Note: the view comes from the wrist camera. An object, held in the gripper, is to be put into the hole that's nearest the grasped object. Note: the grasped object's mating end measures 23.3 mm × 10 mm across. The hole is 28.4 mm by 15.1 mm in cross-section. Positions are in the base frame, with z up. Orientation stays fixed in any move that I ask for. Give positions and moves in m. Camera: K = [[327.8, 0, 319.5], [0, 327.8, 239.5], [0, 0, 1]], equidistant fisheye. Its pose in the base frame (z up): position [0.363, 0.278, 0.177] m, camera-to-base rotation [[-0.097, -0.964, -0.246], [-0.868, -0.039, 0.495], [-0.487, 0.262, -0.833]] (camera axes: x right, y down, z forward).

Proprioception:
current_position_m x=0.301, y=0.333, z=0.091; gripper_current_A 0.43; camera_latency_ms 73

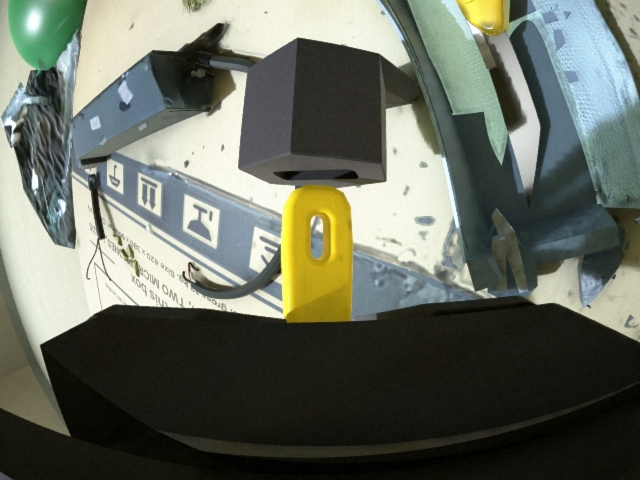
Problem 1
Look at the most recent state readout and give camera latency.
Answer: 73 ms

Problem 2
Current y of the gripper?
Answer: 0.333 m
